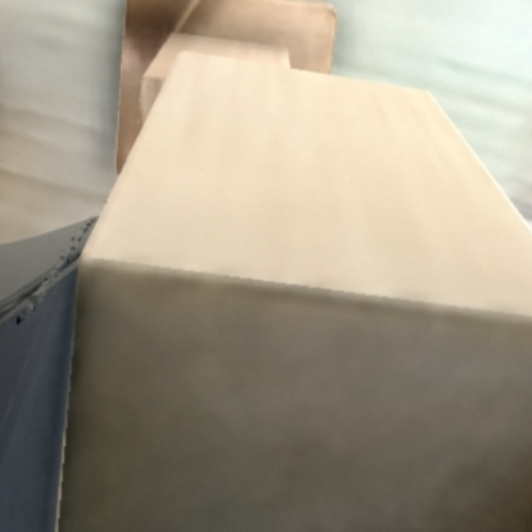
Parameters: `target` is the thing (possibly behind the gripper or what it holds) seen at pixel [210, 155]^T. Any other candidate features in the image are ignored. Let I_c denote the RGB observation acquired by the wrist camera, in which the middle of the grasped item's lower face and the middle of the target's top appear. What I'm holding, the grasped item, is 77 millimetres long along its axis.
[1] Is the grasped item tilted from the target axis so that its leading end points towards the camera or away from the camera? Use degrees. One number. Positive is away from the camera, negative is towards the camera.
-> 0

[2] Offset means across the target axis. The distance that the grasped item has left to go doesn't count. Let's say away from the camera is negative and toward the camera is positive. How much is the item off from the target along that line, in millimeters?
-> +6 mm

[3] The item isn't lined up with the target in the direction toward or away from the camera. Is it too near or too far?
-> Too near

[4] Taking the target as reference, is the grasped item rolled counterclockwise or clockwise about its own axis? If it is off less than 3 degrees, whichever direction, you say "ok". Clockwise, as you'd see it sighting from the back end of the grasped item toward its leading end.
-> ok

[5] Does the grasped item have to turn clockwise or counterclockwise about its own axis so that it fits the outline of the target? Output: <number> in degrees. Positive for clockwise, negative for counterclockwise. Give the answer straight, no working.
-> -1
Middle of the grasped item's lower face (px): (286, 192)
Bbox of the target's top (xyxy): [129, 73, 295, 231]
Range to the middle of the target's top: 17.8 cm
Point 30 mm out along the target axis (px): (199, 208)
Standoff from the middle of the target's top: 34 mm
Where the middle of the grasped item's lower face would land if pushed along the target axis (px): (283, 136)
